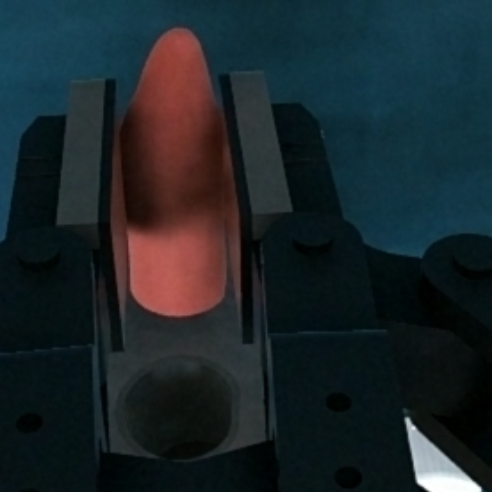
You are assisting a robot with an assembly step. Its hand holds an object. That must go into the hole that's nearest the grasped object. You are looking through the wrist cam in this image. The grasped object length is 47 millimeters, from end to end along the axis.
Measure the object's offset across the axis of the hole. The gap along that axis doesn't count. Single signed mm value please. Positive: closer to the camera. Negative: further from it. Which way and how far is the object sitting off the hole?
-11.7
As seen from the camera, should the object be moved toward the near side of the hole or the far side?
near
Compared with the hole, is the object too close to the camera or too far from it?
Too far
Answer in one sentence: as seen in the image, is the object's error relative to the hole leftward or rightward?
Its error is rightward.
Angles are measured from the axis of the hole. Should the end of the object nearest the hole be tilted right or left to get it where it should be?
right
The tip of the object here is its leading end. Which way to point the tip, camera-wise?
Away from the camera.
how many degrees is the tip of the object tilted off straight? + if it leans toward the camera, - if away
+12°
